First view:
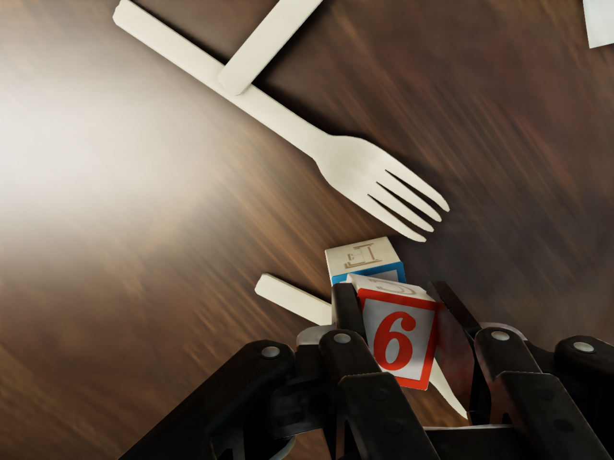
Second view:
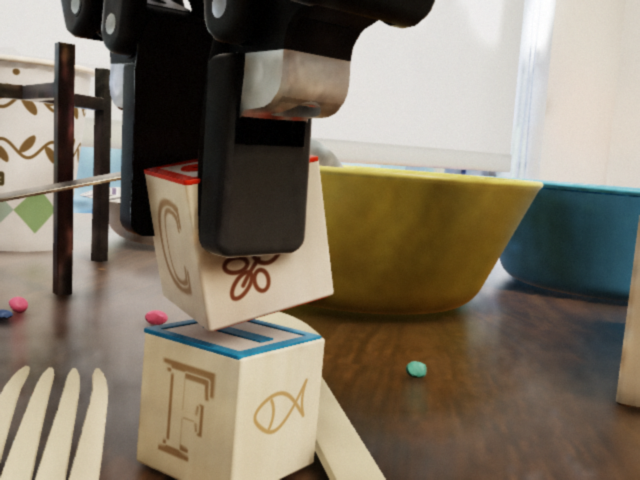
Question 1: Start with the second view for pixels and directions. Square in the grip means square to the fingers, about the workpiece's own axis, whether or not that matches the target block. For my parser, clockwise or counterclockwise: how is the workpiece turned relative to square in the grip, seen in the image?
clockwise
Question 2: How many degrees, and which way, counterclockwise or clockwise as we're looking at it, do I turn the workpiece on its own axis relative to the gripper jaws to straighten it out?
11 degrees counterclockwise
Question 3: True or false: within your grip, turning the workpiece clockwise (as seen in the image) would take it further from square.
True
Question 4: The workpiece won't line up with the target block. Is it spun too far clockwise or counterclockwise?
It's spun 24° too far clockwise.
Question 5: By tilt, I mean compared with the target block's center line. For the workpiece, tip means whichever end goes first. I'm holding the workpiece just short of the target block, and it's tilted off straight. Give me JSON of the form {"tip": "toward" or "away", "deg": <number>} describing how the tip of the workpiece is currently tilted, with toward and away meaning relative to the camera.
{"tip": "away", "deg": 8}
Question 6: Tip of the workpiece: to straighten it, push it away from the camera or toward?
Toward
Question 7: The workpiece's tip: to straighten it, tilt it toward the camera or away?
Toward, by 8°.
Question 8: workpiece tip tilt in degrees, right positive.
11
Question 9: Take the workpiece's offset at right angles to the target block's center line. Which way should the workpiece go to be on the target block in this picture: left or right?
left
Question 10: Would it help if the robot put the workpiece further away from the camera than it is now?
No
